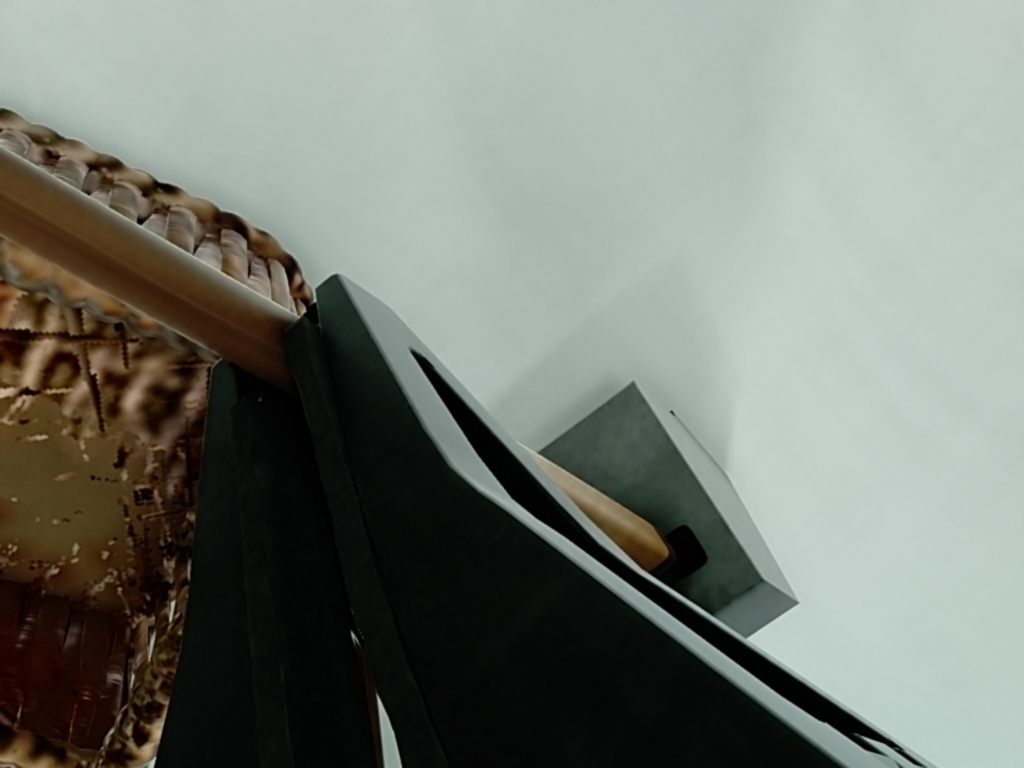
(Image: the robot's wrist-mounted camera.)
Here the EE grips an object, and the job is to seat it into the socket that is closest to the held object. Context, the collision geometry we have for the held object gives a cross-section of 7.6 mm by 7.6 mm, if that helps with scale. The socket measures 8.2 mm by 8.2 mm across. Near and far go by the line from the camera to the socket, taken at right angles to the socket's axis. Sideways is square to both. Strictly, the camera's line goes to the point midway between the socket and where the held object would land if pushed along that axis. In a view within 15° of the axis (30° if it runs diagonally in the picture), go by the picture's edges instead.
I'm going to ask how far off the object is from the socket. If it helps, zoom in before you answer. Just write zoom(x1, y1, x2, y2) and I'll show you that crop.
zoom(560, 450, 730, 620)
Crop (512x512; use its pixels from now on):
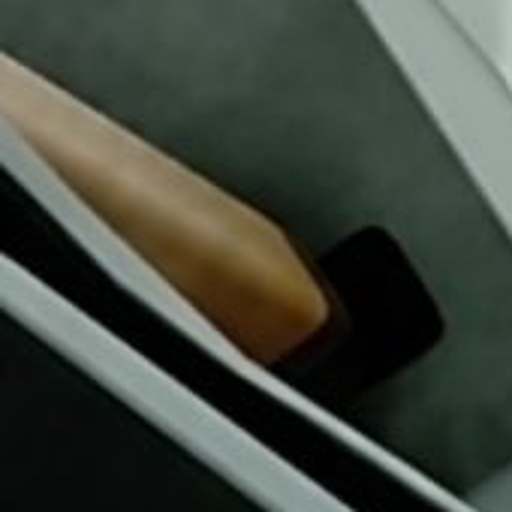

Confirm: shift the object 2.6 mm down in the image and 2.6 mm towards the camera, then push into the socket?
Not yet. That move goes the wrong way. Turn the object 2° clockwise, as seen from its tail end. Shift the object 2.6 mm up in the image and 2.6 mm towards the camera. Then push it straight in.

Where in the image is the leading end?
(278, 319)

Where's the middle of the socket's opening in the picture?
(357, 313)

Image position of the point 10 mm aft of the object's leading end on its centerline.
(218, 285)

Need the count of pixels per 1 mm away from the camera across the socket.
16.4

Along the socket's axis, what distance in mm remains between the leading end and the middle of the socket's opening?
3.5 mm

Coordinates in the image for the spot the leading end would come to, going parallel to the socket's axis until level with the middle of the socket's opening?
(299, 331)

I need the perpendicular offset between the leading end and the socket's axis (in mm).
3.6
